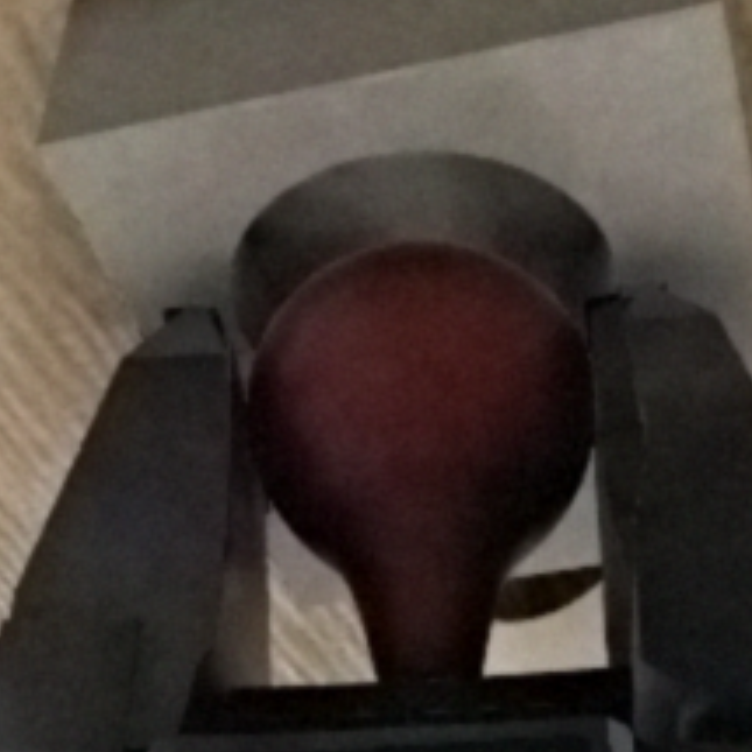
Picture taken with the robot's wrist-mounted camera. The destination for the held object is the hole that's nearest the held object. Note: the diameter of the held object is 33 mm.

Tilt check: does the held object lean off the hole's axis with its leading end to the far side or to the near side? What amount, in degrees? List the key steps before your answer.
If it were straight, the held object would be seen about 48° from end-on
It's seen about 45° from end-on
Its rear end leans 48 - 45 = 3° to the near side, so its leading end points to the far side
Answer: 3 deg to the far side

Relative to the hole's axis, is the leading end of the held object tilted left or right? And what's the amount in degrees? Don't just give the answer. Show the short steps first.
Leading end at (419, 344)
30 mm back along its center line: (426, 590)
If it were straight, that would be at (420, 601)
The difference has a component of 6.5 px right
At about 11.61 px/mm, that's 6.5 / 11.61 = 0.6 mm
Its rear end leans asin(0.6 / 30) = 1° that way, so its leading end points left
Answer: 1 deg left

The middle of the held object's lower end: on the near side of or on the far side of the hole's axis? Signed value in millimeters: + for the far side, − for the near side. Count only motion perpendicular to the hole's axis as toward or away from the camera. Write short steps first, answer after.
Leading end at (419, 344), hole at (423, 295)
Gap along the axis ≈ 4.9 mm
Pushed straight in, it lands at (419, 307)
Its miss has a component of 12.1 px to the far side
Scale that way ≈ 6.83 px/mm
Offset = 12.1 / 6.83 = 1.8 mm
Answer: +1.8

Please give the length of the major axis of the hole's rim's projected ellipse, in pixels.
388

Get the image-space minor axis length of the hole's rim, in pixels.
266

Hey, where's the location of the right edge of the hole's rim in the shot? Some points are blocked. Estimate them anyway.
(616, 293)

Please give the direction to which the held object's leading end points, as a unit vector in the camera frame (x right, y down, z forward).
[0.00, -0.61, 0.79]

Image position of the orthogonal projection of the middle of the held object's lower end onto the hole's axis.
(423, 332)
